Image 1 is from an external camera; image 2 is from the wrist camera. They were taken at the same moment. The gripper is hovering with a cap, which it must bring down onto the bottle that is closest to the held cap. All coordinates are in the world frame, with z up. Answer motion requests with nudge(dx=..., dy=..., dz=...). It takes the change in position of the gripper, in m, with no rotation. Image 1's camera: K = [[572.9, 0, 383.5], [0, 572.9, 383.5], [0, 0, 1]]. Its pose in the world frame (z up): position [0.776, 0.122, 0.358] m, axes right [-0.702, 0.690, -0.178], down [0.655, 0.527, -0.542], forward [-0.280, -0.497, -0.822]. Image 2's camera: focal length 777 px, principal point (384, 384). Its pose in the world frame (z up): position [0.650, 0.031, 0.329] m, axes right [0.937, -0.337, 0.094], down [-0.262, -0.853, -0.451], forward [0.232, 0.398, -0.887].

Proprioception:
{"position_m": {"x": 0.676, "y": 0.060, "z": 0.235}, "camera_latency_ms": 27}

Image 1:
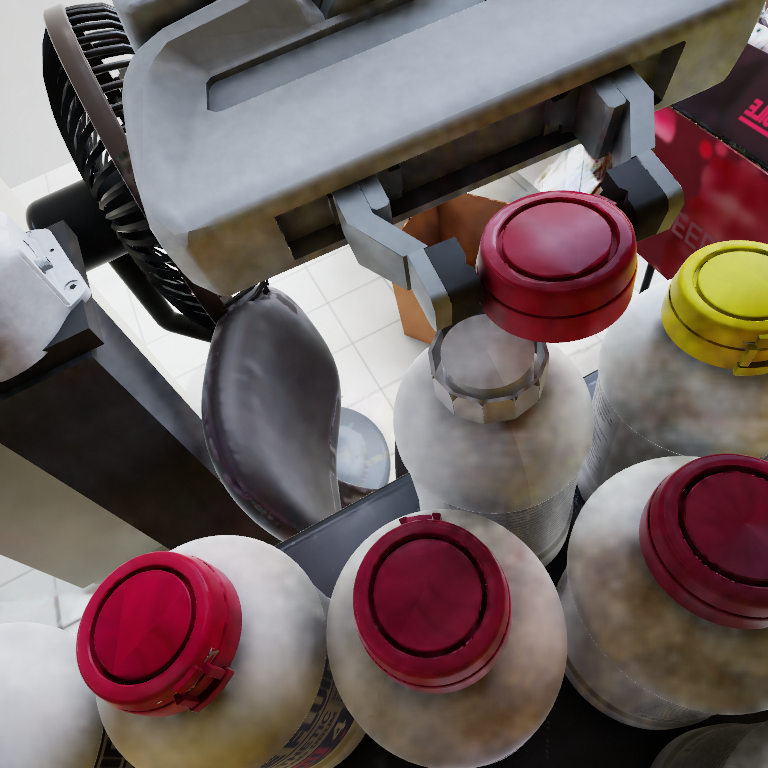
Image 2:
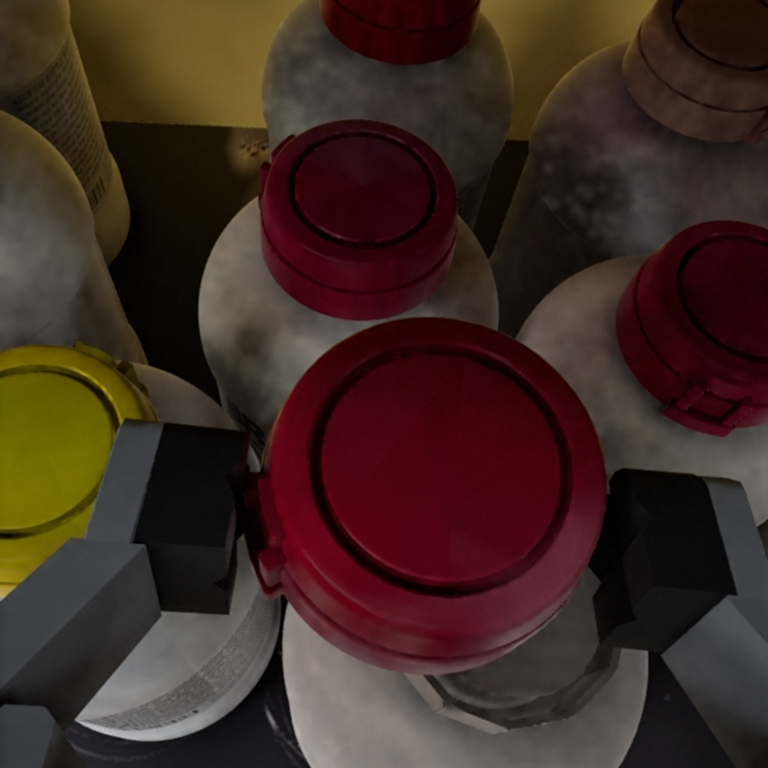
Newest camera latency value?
27 ms

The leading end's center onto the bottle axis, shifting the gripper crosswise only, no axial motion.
nudge(dx=0.017, dy=-0.013, dz=0.000)

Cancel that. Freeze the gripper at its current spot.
nudge(dx=0.000, dy=0.000, dz=0.000)
